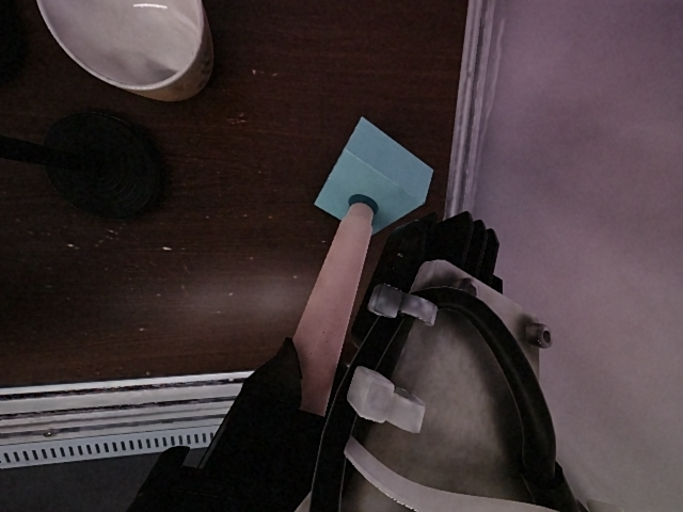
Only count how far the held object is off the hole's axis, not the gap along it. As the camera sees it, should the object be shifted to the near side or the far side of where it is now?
the near side
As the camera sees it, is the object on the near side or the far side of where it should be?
the far side
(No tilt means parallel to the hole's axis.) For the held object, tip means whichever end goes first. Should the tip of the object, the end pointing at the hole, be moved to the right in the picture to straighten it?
Yes
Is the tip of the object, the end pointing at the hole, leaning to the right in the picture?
No
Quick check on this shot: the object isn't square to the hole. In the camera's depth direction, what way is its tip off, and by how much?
Away from the camera, 9.7°
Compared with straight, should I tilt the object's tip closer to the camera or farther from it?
Closer to the camera.
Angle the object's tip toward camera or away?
toward
